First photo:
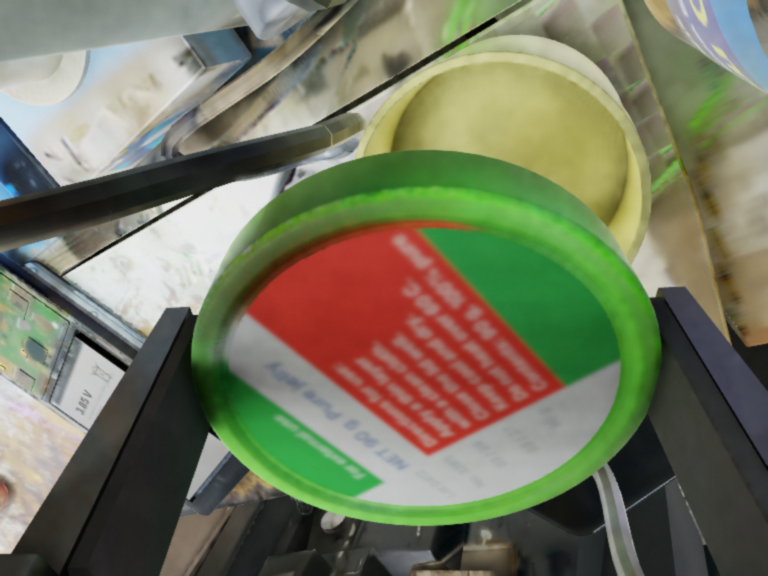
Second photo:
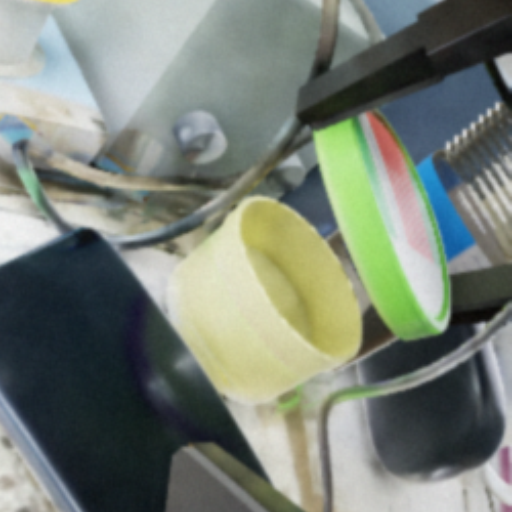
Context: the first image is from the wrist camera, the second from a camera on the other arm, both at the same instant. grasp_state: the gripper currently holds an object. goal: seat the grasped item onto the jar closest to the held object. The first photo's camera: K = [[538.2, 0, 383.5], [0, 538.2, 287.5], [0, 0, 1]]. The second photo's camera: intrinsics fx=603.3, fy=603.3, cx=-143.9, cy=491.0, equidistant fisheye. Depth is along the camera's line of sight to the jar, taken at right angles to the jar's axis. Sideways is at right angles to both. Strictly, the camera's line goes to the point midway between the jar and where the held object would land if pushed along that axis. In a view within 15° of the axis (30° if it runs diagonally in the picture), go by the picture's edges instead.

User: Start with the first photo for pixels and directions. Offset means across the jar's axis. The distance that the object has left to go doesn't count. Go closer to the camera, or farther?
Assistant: Closer.
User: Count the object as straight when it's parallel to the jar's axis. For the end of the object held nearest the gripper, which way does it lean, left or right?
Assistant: right
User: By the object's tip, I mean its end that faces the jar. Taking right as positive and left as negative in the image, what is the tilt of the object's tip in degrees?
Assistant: -16°
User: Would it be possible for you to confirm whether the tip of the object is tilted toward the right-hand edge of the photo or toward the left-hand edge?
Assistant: It is tilted toward the left-hand edge.
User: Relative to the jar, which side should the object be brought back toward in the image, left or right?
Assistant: Right
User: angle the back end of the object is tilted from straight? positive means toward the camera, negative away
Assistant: -2°
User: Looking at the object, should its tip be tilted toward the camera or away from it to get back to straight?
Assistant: away
